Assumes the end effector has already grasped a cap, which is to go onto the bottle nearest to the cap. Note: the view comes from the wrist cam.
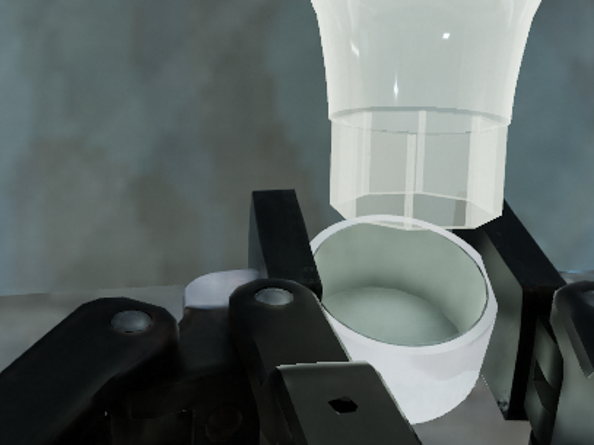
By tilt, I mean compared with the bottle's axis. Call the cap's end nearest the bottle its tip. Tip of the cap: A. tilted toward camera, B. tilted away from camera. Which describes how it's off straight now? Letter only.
A
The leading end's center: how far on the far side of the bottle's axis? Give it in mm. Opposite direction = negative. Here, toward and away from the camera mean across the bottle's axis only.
+0.6
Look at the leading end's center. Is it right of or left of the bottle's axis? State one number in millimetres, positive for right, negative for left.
-1.9
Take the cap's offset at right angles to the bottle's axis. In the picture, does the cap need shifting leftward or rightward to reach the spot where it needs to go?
It needs shifting rightward.
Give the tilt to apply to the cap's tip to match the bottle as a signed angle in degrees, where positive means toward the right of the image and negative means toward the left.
-6°
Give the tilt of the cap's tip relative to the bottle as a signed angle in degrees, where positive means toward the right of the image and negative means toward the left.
+6°
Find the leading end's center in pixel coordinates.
[397, 279]
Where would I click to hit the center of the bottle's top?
[413, 209]
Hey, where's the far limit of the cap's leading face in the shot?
[406, 216]
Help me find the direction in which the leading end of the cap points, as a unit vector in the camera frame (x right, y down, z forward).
[0.01, -0.79, -0.62]
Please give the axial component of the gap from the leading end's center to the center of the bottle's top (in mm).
11.3 mm
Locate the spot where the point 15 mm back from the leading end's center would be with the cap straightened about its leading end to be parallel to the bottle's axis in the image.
[393, 371]
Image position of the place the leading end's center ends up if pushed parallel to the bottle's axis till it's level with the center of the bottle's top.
[401, 207]
